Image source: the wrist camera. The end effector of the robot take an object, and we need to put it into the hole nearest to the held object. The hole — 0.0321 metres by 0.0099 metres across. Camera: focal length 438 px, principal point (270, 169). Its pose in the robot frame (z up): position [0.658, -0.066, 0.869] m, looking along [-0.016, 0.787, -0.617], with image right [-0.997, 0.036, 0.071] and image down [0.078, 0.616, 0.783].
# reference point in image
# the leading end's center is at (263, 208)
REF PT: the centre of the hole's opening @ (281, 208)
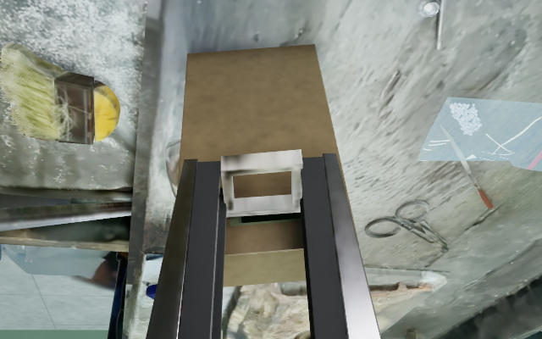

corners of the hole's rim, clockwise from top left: (238, 201), (321, 194), (325, 216), (238, 223)
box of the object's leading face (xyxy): [225, 198, 301, 217]
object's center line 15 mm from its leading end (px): (260, 184)
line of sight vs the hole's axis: 33 degrees
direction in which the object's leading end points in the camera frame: [0.05, 0.62, 0.78]
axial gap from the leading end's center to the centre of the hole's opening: 2 mm
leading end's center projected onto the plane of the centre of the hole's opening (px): (263, 210)
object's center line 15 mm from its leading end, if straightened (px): (261, 184)

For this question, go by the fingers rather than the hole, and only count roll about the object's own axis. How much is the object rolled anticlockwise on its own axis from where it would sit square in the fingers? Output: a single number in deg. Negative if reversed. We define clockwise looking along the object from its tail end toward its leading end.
1

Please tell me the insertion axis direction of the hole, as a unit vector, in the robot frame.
[0.00, 1.00, 0.00]

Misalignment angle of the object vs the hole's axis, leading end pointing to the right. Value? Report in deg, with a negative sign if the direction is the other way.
1

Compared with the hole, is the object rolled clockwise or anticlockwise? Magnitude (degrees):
1 degree clockwise

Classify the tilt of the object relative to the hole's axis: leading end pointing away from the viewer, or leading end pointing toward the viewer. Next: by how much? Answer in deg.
0 degrees

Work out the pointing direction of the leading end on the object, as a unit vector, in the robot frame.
[-0.02, 1.00, 0.01]

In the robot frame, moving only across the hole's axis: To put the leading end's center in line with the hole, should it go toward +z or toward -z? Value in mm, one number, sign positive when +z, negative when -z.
0
